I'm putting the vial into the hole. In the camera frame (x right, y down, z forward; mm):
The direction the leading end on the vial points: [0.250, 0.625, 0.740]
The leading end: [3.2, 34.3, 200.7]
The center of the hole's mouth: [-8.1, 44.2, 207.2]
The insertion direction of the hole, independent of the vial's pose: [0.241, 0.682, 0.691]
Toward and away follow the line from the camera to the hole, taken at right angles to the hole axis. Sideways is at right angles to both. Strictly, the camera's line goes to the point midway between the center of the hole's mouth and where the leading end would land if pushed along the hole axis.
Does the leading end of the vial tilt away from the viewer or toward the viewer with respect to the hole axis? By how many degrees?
Away, 4°
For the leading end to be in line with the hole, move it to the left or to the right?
Left
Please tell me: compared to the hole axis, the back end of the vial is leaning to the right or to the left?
Left
